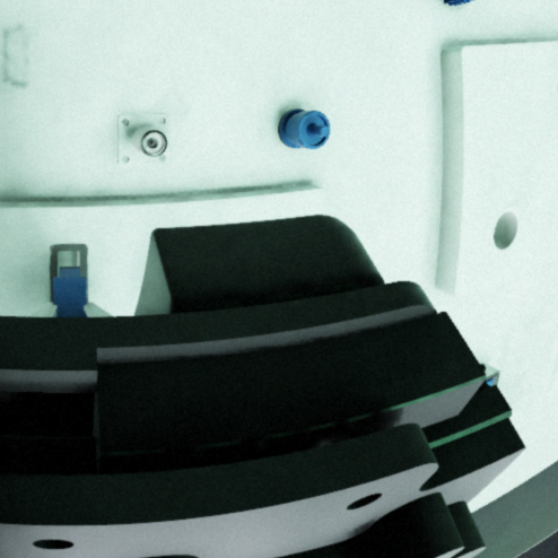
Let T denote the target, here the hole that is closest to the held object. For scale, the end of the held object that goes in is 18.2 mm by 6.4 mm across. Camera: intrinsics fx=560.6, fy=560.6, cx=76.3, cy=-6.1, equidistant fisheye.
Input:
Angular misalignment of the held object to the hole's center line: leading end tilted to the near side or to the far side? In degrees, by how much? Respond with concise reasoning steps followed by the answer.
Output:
Leading end at (70, 292)
10 mm back along its center line: (70, 307)
If it were straight, that would be at (73, 303)
The difference has a component of 3.5 px to the far side
At about 3.05 px/mm, that's 3.5 / 3.05 = 1.1 mm
Its tail end leans asin(1.1 / 10) = 6° that way, so its leading end points to the near side
=> Near side, 6°
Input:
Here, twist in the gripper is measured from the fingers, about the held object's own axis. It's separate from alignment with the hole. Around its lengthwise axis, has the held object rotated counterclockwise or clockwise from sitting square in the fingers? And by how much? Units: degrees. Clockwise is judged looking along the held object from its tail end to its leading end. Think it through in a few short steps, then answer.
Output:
Across its leading end, its midline runs from (60, 292) to (80, 291)
Square in the fingers, that would run from (60, 292) to (80, 292)
So it's rolled about 1° counterclockwise
=> Counterclockwise, 1°
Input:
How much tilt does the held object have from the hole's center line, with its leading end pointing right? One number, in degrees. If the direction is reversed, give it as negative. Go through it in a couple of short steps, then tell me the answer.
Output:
Leading end at (70, 292)
10 mm back along its center line: (70, 307)
If it were straight, that would be at (73, 303)
The difference has a component of 4.0 px left
At about 3.44 px/mm, that's 4.0 / 3.44 = 1.2 mm
Its tail end leans asin(1.2 / 10) = 7° that way, so its leading end points right
=> 7
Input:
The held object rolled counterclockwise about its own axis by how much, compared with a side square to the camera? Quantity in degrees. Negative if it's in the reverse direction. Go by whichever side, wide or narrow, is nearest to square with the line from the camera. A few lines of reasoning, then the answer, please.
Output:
Across its leading end, its midline runs from (60, 292) to (80, 291)
Square to the camera, that would run from (60, 292) to (80, 292)
So it's rolled about 1° counterclockwise
=> 1
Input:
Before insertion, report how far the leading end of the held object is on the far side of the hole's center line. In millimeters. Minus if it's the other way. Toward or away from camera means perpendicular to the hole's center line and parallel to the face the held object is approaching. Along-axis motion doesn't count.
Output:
1.7
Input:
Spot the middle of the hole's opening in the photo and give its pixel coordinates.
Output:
(68, 278)
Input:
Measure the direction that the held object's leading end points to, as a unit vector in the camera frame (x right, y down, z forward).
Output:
[-0.01, 0.04, 1.00]
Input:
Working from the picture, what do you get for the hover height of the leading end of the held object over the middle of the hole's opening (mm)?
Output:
8.2 mm
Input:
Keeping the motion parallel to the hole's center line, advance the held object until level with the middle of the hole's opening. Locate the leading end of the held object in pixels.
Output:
(68, 283)
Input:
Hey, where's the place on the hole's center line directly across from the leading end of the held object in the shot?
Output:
(71, 286)
